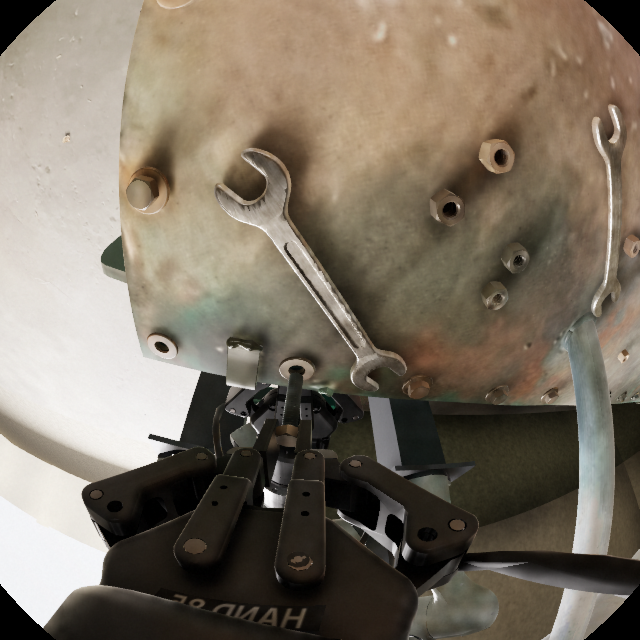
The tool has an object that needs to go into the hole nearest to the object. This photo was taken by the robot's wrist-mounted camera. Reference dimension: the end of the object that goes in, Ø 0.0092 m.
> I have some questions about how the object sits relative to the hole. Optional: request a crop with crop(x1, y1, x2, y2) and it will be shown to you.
crop(250, 330, 350, 430)
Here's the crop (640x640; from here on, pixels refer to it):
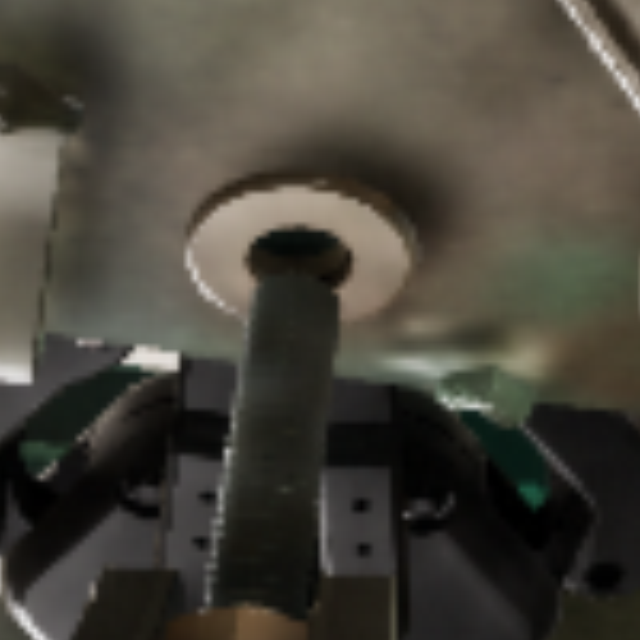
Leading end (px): (296, 297)
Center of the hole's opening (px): (300, 261)
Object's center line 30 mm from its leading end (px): (262, 551)
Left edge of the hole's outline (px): (245, 258)
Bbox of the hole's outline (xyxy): [245, 225, 354, 296]
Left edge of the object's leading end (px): (250, 292)
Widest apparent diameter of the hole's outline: 109 px
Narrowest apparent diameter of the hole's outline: 70 px
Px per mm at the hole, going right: 9.8
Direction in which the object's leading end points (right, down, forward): [0.05, -0.62, 0.78]
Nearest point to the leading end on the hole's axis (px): (297, 306)
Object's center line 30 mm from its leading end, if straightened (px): (283, 553)
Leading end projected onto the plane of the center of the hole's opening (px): (299, 252)
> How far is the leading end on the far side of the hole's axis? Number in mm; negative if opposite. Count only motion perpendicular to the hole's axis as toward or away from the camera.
-1.5
